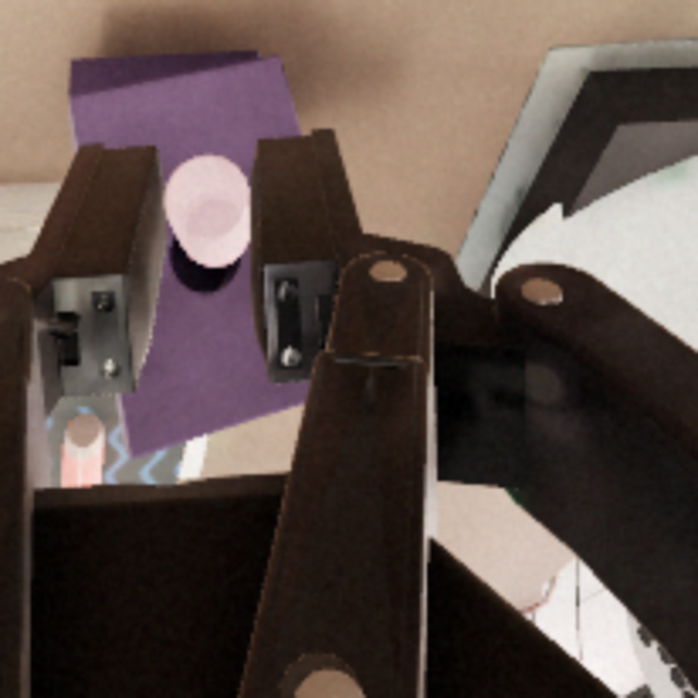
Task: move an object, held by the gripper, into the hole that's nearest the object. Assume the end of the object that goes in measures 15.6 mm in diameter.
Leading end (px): [215, 228]
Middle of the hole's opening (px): [205, 254]
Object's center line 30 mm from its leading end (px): [207, 199]
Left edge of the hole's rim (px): [170, 253]
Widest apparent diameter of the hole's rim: 75 px
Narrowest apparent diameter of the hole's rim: 70 px
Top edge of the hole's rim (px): [206, 217]
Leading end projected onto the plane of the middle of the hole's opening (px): [201, 240]

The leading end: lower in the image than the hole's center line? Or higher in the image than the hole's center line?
Higher

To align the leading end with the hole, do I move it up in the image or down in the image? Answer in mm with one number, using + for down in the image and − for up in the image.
3

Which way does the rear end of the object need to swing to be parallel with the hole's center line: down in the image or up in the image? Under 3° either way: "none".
none

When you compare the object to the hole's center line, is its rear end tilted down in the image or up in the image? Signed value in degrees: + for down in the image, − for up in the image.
-2

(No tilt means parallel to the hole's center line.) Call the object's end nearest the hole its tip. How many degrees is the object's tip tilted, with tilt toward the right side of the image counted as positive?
12°

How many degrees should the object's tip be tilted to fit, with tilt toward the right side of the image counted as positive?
-12°

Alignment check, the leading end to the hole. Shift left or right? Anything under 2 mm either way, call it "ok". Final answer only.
ok

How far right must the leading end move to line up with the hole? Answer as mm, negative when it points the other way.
1
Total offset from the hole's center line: 3 mm
